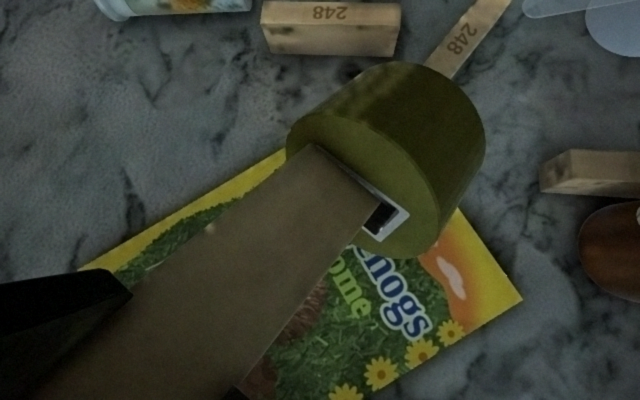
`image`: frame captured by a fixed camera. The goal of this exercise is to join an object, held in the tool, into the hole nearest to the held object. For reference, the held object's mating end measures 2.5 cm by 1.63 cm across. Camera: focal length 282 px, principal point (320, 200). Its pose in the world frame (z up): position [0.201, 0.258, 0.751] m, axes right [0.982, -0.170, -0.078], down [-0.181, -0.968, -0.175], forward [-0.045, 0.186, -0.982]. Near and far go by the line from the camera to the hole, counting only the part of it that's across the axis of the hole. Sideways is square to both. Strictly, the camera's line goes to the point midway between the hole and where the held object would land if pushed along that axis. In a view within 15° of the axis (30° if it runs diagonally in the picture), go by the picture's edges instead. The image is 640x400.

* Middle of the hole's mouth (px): (350, 195)
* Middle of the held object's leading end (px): (335, 184)
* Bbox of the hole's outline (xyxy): [311, 150, 400, 236]
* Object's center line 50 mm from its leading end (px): (194, 339)
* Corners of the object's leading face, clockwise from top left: (312, 138), (382, 200), (354, 222), (295, 170)
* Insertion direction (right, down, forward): [0.62, -0.62, 0.48]
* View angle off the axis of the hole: 57°
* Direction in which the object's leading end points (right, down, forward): [0.56, -0.62, 0.55]
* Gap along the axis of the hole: 1 mm
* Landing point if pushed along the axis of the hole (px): (337, 181)
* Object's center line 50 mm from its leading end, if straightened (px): (188, 331)
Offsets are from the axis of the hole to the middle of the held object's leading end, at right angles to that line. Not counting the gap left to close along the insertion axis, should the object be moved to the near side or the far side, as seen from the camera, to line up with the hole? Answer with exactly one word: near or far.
far
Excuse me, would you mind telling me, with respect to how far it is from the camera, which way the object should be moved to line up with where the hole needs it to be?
Farther from the camera
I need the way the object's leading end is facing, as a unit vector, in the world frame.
[0.64, 0.60, -0.48]
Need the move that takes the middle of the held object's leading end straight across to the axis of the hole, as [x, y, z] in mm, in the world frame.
[2.9, -4.6, -1.6]
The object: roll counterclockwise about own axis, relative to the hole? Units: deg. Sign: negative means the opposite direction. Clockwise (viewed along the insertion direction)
-8
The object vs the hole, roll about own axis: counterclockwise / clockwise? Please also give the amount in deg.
Clockwise, 8°
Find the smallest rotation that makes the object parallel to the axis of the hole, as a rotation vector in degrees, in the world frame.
[2, -4, -3]
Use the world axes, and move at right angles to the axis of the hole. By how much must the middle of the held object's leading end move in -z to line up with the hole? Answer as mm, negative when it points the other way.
2
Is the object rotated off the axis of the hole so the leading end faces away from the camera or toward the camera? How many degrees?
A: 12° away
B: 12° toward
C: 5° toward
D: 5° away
D
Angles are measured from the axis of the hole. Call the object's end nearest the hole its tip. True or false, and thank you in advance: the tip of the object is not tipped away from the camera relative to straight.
False
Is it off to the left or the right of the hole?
left
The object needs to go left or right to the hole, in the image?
Right
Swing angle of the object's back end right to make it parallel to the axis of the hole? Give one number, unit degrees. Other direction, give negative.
-2
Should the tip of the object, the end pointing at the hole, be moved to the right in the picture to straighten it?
Yes
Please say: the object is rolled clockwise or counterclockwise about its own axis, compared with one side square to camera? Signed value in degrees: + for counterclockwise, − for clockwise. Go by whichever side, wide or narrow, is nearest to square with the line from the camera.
2
